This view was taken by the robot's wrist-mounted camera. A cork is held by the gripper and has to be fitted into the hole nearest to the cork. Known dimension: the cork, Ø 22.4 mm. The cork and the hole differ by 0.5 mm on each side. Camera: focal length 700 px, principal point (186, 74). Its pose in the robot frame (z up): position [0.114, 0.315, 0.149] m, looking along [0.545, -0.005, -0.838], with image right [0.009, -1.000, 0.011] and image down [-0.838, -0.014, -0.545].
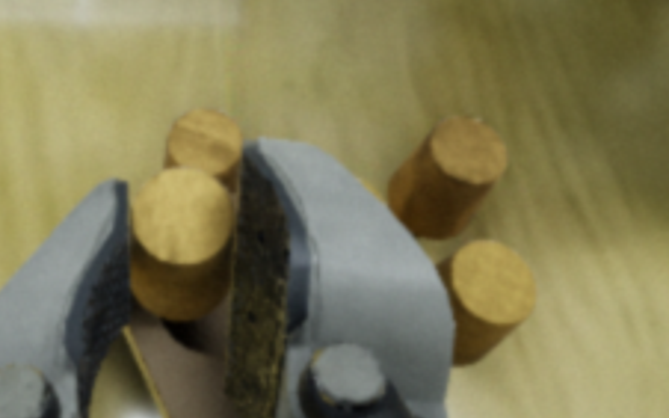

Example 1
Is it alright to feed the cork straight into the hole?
No. Move the cork 6.9 mm to the right and 4.7 mm nearer to the camera. Then push it straight in.

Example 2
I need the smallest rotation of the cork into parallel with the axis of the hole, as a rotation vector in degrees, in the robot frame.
[-1, 1, 0]

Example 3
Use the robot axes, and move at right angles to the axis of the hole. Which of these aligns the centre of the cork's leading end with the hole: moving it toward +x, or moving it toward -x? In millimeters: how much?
5.2 mm -x

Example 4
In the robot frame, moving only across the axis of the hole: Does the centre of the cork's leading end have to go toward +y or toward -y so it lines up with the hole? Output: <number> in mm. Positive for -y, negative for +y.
6.6

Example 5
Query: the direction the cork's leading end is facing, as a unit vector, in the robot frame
[0.02, 0.01, -1.00]

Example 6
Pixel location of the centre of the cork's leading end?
(180, 265)

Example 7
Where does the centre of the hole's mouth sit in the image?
(212, 294)

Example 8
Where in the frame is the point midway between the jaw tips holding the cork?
(182, 191)

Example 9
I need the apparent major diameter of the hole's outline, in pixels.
116

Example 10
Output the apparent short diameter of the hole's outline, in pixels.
113

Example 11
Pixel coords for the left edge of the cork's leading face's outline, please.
(126, 260)

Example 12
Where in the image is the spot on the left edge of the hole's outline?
(155, 289)

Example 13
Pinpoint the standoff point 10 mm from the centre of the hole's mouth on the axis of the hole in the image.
(214, 280)

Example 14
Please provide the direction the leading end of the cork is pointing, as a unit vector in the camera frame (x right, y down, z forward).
[-0.02, 0.53, 0.85]

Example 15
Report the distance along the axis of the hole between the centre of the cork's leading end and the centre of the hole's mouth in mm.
2.3 mm

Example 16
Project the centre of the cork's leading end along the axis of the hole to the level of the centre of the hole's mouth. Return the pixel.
(180, 269)

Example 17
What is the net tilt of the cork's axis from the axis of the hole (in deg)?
1
